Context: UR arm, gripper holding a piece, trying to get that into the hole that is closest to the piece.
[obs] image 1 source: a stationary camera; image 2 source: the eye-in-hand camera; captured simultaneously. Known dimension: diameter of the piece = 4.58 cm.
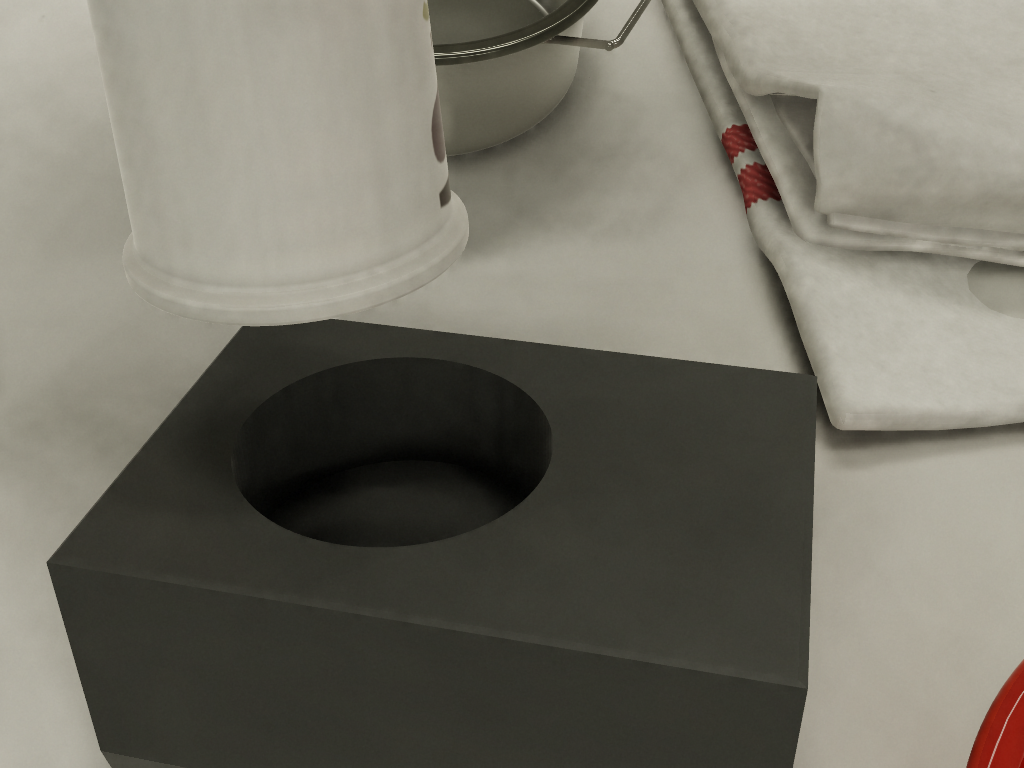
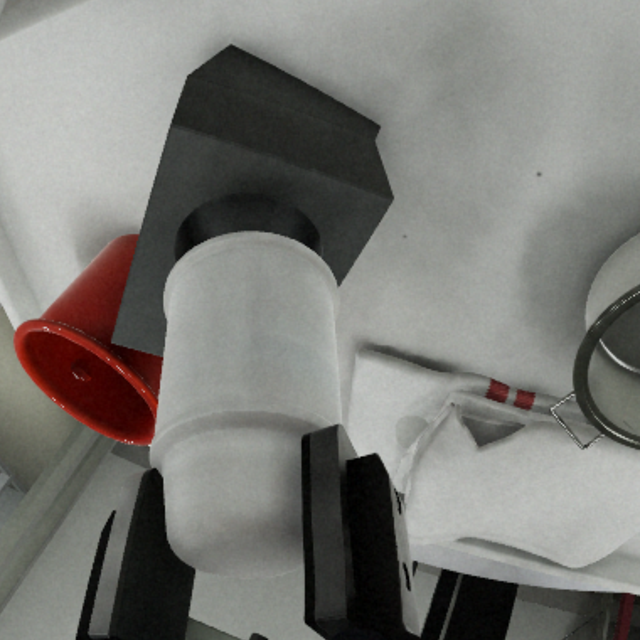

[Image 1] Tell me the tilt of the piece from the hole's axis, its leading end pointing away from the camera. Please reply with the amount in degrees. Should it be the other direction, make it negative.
-2

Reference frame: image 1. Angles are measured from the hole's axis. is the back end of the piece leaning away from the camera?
yes

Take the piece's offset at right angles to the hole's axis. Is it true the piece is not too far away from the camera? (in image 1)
No

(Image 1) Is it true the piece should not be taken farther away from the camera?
Yes

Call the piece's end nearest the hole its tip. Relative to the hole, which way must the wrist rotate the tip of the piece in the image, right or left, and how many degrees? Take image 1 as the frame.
Left, 3 degrees

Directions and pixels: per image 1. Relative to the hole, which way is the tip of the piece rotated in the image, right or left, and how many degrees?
Right, 3 degrees
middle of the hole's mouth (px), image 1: [393, 441]
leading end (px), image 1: [300, 245]
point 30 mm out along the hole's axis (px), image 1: [380, 262]
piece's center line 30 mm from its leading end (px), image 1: [264, 21]
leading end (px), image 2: [251, 302]
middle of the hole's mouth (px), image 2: [248, 255]
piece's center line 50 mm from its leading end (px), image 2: [247, 470]
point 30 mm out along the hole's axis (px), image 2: [243, 324]
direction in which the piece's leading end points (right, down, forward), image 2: [0.09, -0.68, 0.73]
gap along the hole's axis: 32.2 mm
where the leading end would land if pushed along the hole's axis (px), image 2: [254, 228]
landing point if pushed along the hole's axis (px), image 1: [321, 438]
